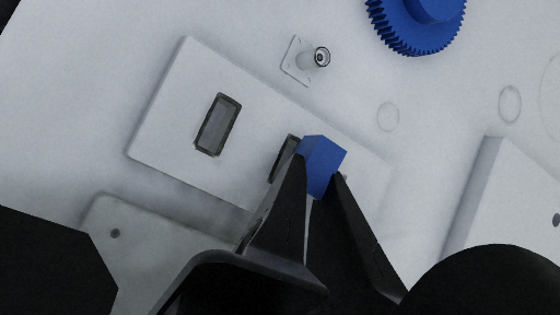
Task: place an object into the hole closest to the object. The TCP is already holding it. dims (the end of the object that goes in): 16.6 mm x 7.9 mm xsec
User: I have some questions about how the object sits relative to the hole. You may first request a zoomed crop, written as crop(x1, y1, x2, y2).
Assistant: crop(240, 110, 370, 240)
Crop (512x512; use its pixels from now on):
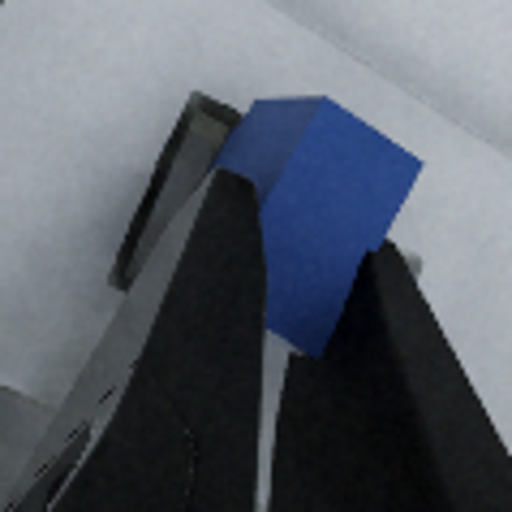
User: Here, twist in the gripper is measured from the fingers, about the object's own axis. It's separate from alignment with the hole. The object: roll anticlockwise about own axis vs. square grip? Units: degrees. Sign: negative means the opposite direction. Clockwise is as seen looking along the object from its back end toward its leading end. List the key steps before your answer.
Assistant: Across its leading end, its midline runs from (183, 282) to (259, 146)
Square in the fingers, that would run from (193, 287) to (250, 141)
So it's rolled about 8° clockwise
Final answer: -8
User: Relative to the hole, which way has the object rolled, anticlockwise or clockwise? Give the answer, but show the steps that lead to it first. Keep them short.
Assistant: Across its leading end, its midline runs from (183, 282) to (259, 146)
Matched to the hole, that would run from (188, 285) to (254, 143)
So it's rolled about 5° clockwise
Final answer: clockwise
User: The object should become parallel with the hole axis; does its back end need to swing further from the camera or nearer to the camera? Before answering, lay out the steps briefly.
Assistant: If it were straight, the object would be seen about 32° from end-on
It's seen about 21° from end-on
Its back end leans 32 - 21 = 11° nearer to the camera, so its leading end points further from the camera
Final answer: further
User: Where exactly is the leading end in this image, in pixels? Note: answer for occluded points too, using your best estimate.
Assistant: (221, 214)
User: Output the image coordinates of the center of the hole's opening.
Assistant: (202, 213)
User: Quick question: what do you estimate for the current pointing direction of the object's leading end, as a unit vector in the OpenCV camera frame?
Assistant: [-0.32, -0.03, 0.95]
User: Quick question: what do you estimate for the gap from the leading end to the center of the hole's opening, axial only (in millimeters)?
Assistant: 3.6 mm
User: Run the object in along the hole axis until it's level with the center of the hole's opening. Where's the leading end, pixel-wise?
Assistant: (204, 211)
